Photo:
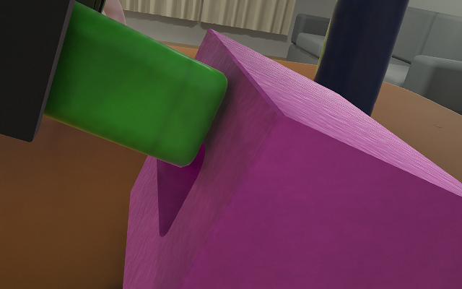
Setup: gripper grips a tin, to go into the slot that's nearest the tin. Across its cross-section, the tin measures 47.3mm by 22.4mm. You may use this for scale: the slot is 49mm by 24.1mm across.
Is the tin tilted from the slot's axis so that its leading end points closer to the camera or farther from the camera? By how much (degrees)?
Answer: Closer, 0.5°
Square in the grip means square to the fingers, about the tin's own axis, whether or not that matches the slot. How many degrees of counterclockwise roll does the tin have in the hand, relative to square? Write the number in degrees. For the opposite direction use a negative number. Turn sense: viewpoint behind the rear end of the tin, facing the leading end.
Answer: 9.9
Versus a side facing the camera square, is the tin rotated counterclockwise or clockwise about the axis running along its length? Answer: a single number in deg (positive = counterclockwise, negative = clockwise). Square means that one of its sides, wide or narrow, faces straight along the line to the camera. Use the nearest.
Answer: -6.2
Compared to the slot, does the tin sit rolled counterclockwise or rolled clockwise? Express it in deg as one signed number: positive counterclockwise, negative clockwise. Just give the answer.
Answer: 9.6
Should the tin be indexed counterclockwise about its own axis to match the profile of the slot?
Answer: No
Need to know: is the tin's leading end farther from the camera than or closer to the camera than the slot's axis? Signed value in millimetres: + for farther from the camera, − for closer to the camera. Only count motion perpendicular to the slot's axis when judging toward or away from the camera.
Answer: -2.1
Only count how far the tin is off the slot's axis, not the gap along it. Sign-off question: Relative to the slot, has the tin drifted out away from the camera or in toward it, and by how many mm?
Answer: In toward the camera, 2.1 mm
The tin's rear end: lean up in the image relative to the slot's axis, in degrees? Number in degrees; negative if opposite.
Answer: 0.7
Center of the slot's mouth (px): (175, 152)
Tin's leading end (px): (193, 106)
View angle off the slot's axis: 76.5°
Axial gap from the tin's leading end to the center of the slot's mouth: 0.7 mm
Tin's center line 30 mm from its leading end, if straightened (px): (77, 57)
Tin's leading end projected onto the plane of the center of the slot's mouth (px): (195, 107)
